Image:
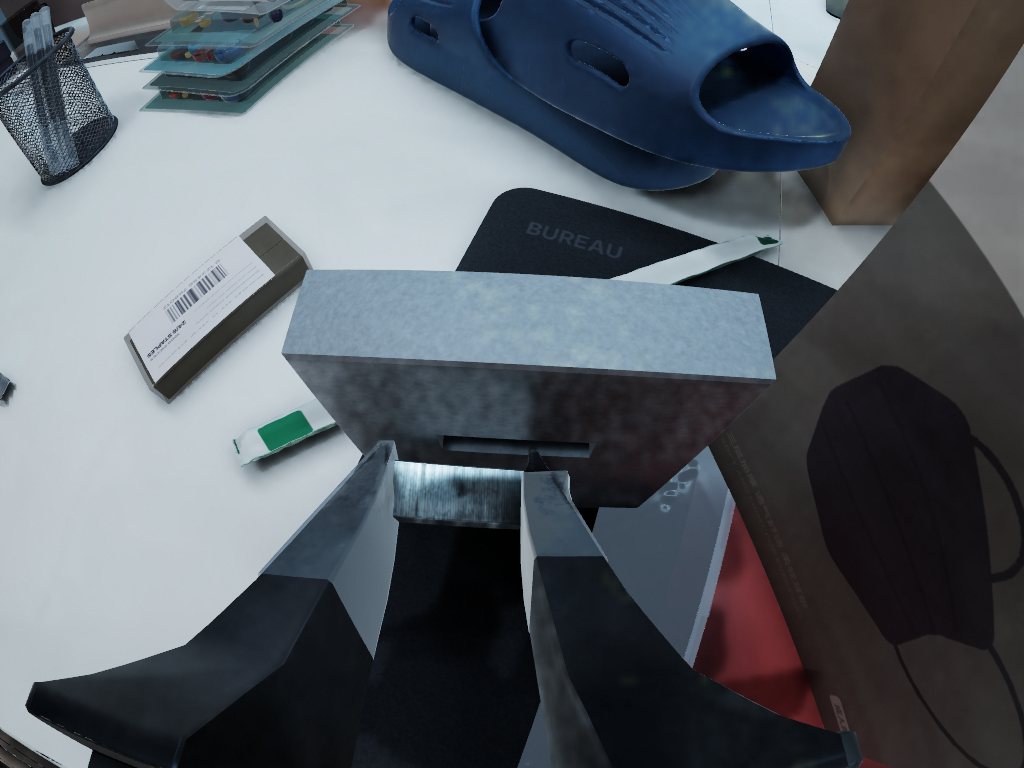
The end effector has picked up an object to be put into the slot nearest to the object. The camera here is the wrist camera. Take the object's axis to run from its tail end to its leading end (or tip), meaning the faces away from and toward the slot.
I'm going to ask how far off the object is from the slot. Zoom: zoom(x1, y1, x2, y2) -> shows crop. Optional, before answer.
zoom(270, 300, 700, 730)
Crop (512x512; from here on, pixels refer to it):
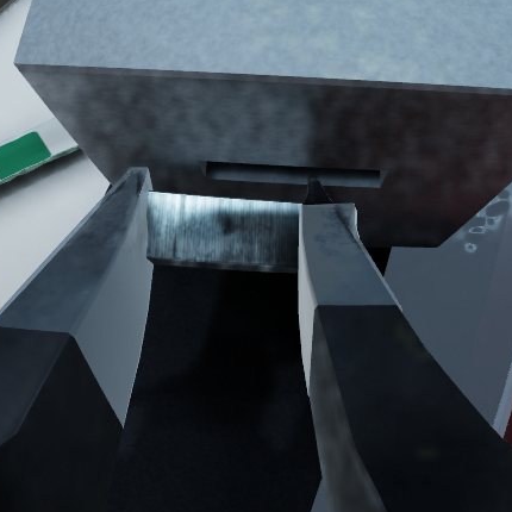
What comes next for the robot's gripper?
Tilt the object's tail end 2.3 deg left, pivoting on its leading end. Twist it 9.4 deg counterclockwise, as seen from its tail end. Shift the object 13.0 mm right and 3.1 mm closer to the camera. Then slide it straight in.
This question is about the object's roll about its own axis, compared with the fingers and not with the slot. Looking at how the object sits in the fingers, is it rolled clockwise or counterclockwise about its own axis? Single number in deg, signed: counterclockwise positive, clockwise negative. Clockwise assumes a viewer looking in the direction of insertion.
-9.0
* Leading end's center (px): [220, 200]
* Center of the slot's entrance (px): [292, 175]
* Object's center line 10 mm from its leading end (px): [218, 252]
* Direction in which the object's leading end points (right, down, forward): [0.01, -0.89, 0.45]
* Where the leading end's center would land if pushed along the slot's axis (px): [223, 175]
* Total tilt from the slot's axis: 2.6 deg
